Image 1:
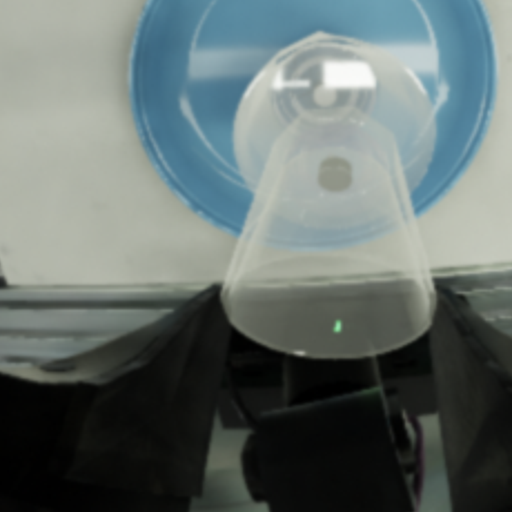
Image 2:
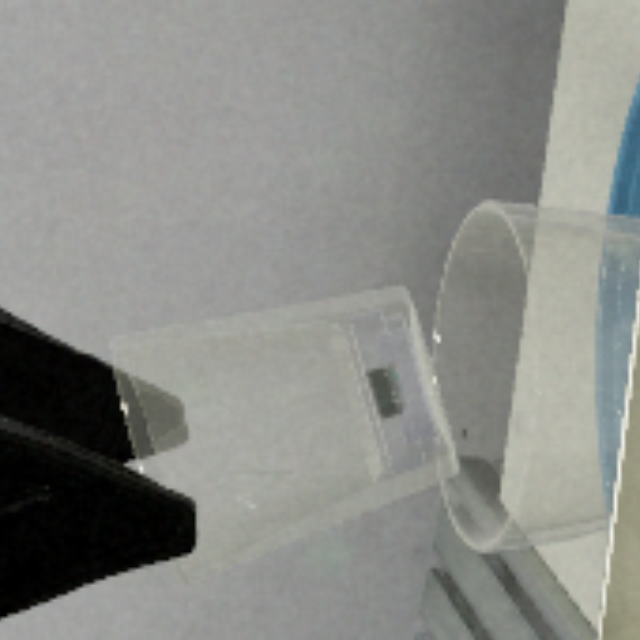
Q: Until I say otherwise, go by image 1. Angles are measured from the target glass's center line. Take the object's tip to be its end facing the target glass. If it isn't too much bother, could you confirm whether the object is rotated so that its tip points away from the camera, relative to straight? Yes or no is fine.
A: No
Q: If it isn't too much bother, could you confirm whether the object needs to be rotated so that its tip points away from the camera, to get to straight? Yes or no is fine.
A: Yes
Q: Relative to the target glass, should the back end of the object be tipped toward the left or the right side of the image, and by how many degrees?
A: Toward the right side, 11 degrees
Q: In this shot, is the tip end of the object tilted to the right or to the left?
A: It's tilted to the right.
